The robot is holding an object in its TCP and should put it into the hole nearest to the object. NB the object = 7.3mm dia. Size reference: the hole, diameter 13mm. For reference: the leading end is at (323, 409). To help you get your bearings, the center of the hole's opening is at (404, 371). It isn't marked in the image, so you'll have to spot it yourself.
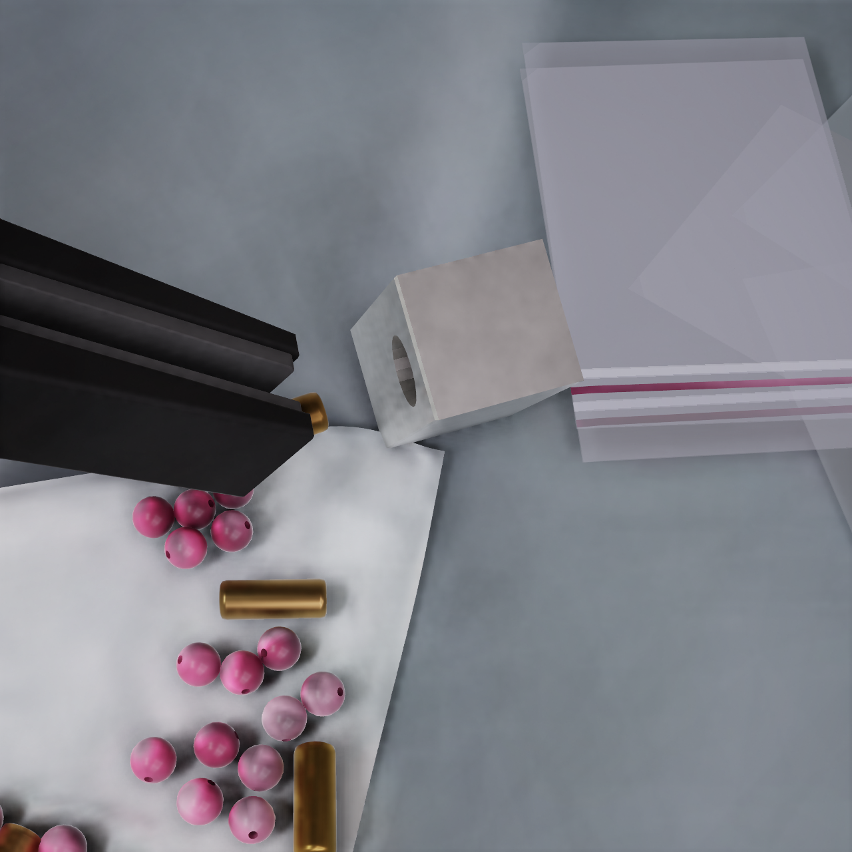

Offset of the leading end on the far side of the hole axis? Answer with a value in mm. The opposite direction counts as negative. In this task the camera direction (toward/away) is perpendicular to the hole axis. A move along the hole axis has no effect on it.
+0.4
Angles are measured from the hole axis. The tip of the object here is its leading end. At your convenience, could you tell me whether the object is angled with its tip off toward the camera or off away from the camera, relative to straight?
Toward
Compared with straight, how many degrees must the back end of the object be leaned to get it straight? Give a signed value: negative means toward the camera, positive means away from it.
-3°
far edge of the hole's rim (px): (396, 373)
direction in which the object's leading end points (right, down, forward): [0.94, -0.31, 0.16]
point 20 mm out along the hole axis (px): (295, 400)
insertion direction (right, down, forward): [0.94, -0.26, 0.21]
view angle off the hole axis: 78°
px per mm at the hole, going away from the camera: 1.2
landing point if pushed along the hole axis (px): (407, 387)
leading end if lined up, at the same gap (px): (319, 393)
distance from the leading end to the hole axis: 3.0 mm
